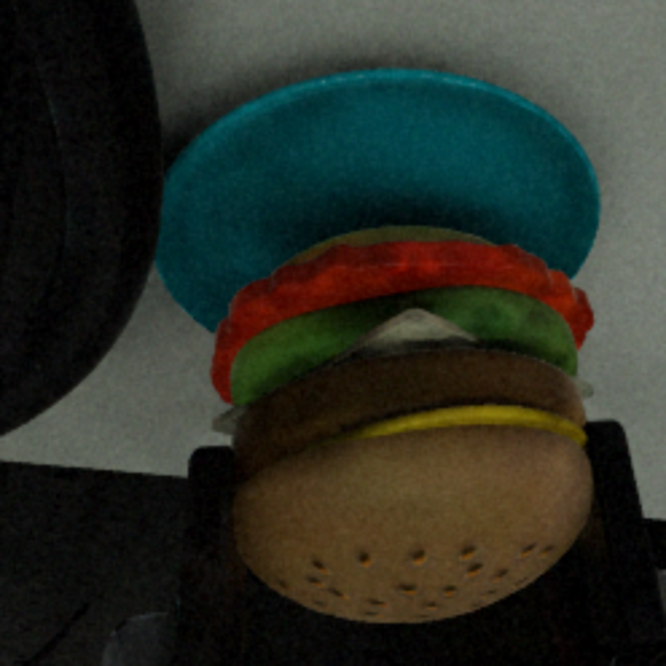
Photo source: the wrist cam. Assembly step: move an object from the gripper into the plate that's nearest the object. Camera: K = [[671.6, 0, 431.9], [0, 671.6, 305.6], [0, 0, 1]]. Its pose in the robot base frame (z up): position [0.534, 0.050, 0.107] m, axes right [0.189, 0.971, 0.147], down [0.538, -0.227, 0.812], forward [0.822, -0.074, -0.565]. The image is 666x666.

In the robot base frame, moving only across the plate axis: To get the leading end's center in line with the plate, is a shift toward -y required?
no
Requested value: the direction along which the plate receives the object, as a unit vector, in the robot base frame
[0.00, 0.00, -1.00]
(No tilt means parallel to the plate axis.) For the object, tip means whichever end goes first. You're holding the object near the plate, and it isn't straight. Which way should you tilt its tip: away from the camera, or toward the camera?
away
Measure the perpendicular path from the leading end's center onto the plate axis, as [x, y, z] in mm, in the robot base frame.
[-6.1, 1.9, 0.0]
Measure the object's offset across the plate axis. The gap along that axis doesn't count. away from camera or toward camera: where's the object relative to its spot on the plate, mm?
away from camera, 6.3 mm
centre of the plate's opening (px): [383, 258]
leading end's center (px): [385, 303]
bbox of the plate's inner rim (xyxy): [158, 83, 586, 364]
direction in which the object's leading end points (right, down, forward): [-0.13, -0.86, 0.50]
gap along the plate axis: 8.1 mm
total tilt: 5 degrees
